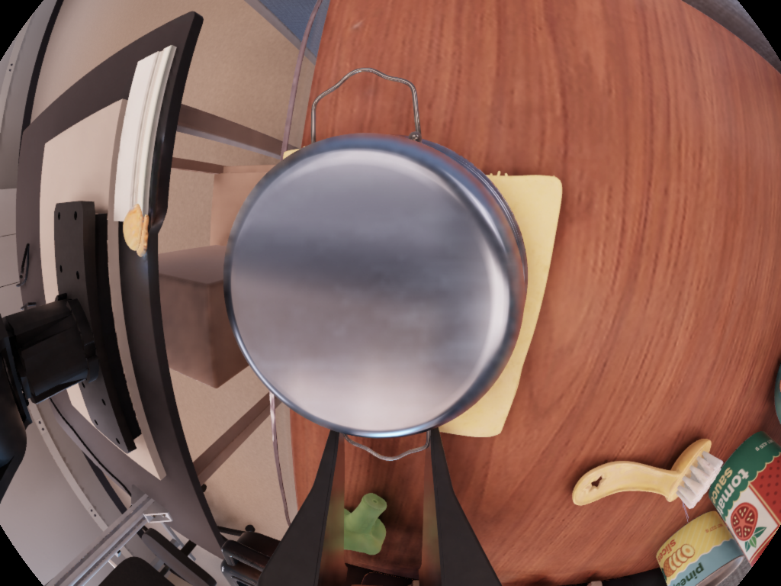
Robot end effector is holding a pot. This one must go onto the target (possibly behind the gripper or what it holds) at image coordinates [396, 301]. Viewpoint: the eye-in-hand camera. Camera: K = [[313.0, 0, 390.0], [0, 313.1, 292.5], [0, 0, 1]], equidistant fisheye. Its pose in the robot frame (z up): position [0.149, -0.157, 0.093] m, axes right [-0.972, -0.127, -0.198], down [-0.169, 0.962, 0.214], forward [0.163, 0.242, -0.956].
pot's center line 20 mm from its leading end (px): (361, 296)

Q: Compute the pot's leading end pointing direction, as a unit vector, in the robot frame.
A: [-0.01, -0.02, -1.00]
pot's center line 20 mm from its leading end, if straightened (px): (362, 294)
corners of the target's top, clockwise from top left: (282, 149), (563, 181), (500, 440), (271, 388)

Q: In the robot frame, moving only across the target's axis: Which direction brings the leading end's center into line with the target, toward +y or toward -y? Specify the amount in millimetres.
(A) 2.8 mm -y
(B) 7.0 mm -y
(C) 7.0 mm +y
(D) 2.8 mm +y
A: C

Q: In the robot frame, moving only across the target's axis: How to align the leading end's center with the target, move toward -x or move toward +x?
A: -x
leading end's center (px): (378, 281)
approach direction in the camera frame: [0.20, -0.21, 0.96]

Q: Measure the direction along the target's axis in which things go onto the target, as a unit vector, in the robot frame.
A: [0.00, 0.00, -1.00]
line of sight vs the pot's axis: 19 deg
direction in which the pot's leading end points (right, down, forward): [0.21, -0.23, 0.95]

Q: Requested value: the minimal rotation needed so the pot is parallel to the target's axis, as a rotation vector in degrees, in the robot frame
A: [1, -1, 0]

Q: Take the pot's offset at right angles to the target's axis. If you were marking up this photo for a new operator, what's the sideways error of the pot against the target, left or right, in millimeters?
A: Left, 5.3 mm

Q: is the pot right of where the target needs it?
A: no

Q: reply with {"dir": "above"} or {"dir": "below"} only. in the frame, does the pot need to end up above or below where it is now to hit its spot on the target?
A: {"dir": "below"}

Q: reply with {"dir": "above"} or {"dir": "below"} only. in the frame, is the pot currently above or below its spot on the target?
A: {"dir": "above"}
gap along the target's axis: 3.9 mm

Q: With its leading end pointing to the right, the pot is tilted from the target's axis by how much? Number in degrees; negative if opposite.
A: +1
